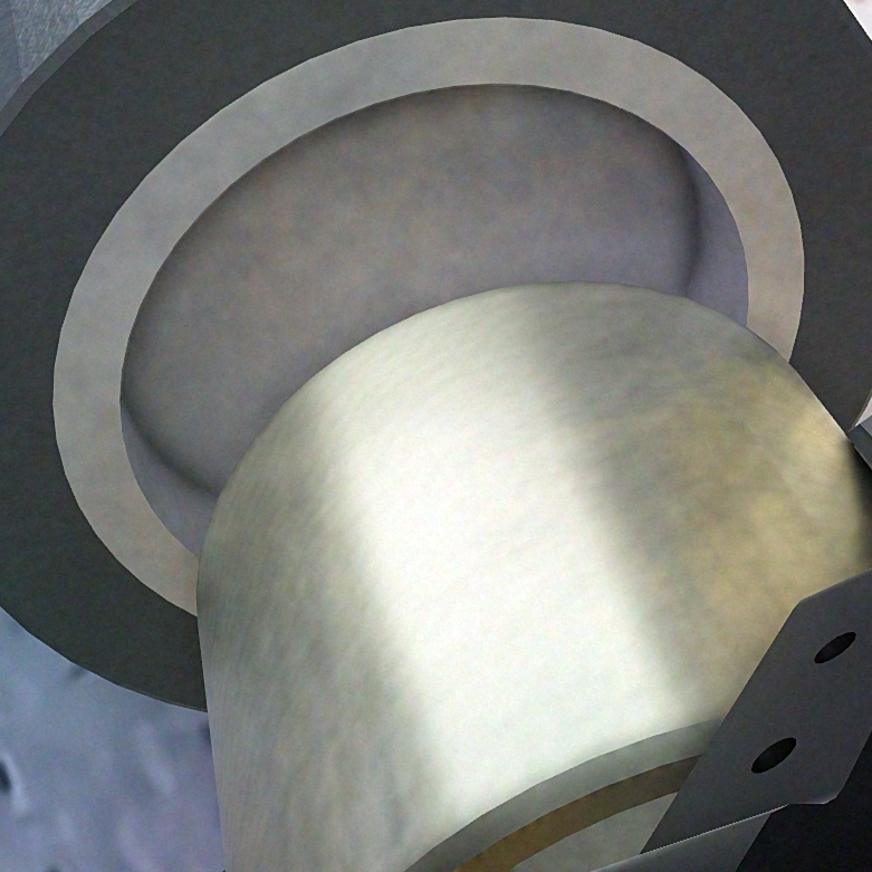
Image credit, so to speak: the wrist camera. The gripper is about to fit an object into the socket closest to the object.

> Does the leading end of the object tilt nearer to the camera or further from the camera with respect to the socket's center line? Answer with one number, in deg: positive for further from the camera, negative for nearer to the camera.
8.0
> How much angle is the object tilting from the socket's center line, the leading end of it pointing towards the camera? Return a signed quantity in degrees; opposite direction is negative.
-8.0
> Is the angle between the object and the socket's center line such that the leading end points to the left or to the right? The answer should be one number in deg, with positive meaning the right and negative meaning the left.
1.3
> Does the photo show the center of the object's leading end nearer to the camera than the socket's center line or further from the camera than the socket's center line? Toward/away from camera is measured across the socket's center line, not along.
Further
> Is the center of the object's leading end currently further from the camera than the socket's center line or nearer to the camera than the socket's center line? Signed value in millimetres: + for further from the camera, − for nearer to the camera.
13.4
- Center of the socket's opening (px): [447, 379]
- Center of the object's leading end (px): [526, 569]
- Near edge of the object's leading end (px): [410, 309]
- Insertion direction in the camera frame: [-0.27, -0.62, 0.74]
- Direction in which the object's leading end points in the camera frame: [-0.20, -0.53, 0.83]
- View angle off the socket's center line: 40.9 degrees
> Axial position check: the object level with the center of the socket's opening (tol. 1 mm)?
No
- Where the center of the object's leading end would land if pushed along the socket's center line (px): [478, 463]
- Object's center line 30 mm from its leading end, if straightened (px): [627, 795]
